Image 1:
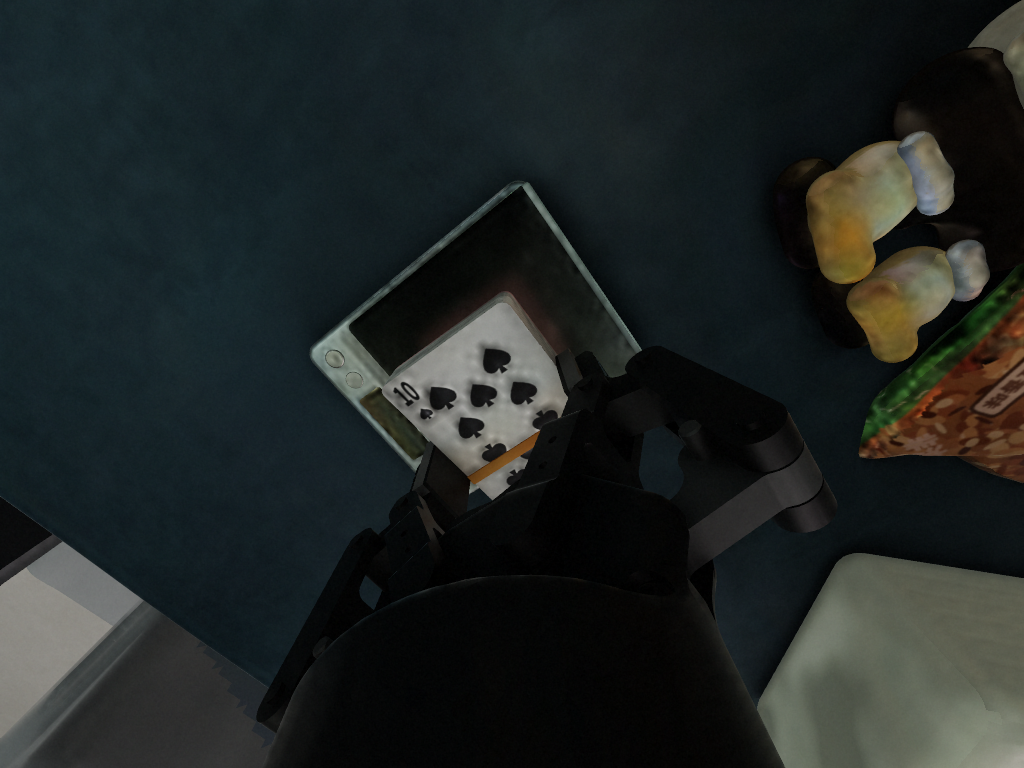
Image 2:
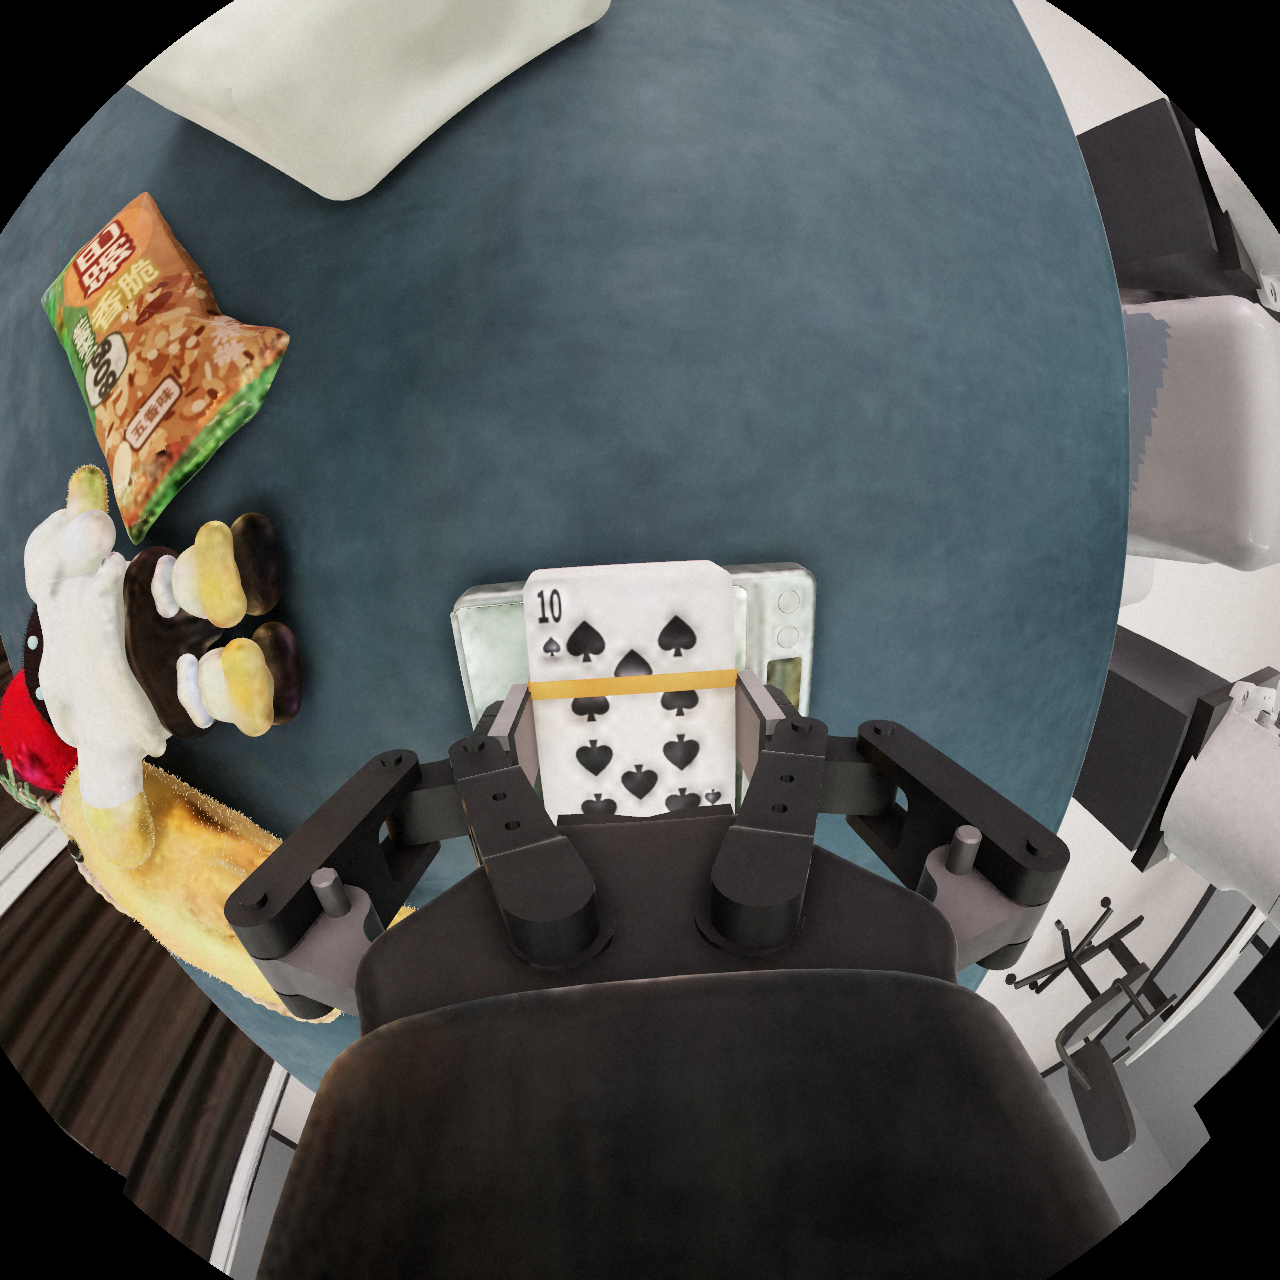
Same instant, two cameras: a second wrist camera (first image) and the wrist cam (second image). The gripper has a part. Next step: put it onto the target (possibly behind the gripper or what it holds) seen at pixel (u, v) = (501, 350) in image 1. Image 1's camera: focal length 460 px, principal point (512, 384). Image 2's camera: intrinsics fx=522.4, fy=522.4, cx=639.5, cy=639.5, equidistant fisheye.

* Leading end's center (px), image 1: (511, 405)
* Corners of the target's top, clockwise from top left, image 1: (346, 328), (526, 182), (654, 371), (481, 482)
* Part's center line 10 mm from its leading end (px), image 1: (513, 418)
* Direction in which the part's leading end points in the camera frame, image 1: [-0.09, -0.48, 0.87]
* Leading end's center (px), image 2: (630, 702)
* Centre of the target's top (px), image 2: (610, 730)
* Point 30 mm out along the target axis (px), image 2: (611, 778)
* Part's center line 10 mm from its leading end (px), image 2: (631, 712)
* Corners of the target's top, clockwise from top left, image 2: (451, 610), (747, 587), (740, 820), (501, 838)
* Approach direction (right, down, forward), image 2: [-0.06, -0.34, 0.94]
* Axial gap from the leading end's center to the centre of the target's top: 16 mm
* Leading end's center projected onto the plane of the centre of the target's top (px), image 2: (628, 681)
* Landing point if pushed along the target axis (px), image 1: (512, 391)
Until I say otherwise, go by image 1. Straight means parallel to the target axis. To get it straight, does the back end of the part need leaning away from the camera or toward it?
Toward the camera
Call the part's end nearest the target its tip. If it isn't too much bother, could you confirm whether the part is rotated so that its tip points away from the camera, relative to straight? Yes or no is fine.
No
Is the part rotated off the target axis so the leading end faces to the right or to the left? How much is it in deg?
8 deg left
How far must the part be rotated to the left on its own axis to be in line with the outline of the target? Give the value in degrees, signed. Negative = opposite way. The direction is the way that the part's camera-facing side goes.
1
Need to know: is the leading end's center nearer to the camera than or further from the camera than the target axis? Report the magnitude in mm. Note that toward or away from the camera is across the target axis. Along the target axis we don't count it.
19 mm further
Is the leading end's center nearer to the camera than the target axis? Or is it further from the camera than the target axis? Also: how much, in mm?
19 mm further
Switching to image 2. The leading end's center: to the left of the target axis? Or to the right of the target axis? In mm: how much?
7 mm right
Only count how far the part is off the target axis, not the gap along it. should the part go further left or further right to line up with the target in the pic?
further left
